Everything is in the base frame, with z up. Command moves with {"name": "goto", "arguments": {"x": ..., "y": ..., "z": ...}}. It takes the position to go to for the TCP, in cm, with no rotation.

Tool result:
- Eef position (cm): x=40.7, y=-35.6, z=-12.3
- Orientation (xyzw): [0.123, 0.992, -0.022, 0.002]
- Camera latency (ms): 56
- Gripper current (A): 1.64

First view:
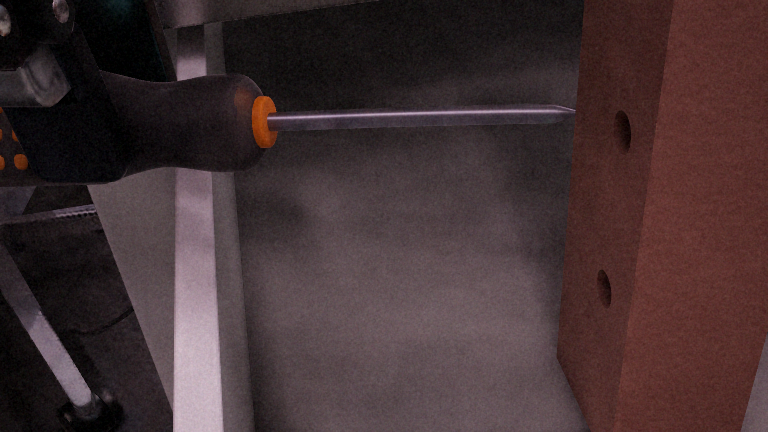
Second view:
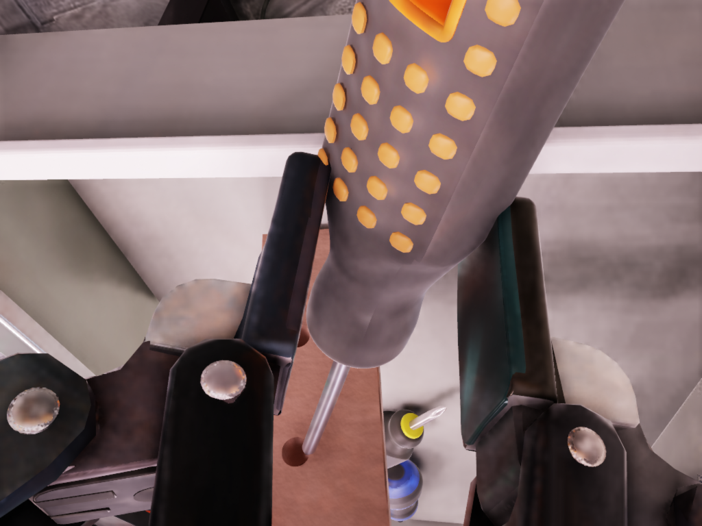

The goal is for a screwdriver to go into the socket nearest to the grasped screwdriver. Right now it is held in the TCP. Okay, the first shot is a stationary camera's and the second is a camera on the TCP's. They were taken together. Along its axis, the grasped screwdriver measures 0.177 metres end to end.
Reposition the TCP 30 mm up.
{"name": "goto", "arguments": {"x": 40.7, "y": -35.6, "z": -9.3}}

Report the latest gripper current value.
1.64 A
